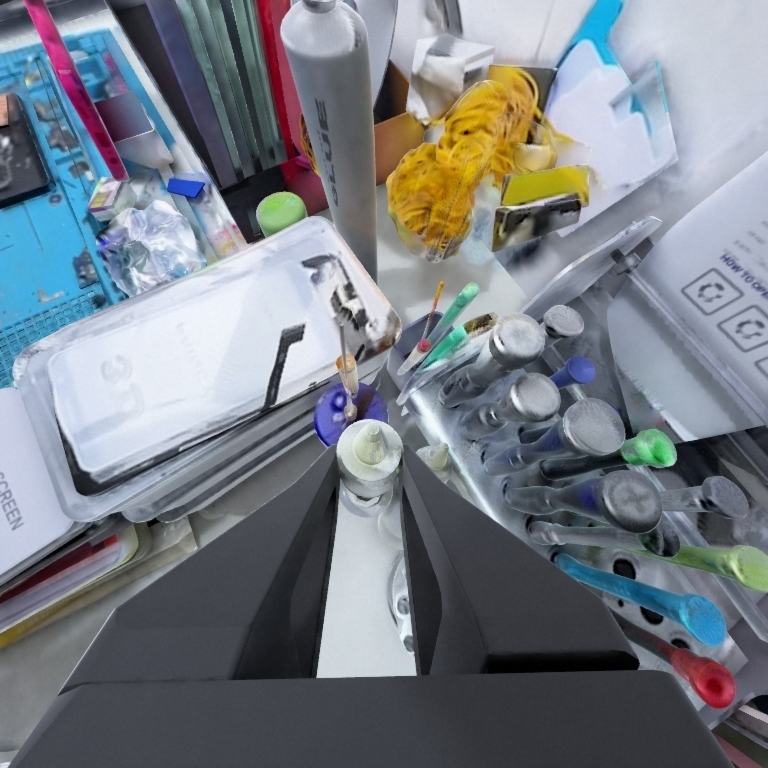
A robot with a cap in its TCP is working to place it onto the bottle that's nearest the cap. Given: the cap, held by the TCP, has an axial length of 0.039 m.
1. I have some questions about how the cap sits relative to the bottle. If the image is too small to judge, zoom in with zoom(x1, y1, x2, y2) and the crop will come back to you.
zoom(310, 420, 440, 550)
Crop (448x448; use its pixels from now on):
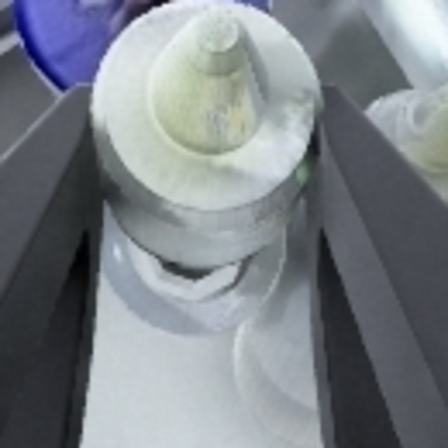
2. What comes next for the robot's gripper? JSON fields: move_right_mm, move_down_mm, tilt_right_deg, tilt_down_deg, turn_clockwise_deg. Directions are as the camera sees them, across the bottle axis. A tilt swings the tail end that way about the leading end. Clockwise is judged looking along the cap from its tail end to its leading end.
{"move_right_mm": -2.1, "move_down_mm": 10.3, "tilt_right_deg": -1, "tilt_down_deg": 15, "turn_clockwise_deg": 0}
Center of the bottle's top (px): (190, 239)
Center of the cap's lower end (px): (200, 164)
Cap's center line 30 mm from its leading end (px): (206, 65)
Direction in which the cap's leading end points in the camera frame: [-0.06, 0.51, 0.86]
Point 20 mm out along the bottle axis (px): (187, 246)
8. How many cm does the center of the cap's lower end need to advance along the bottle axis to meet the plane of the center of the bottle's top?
Hard to tell from nearly end-on: roughly 4.1 to 6 cm. A side view would help.
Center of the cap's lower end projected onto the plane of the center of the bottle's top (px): (204, 171)
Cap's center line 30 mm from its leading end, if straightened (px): (197, 156)
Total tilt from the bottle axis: 15°
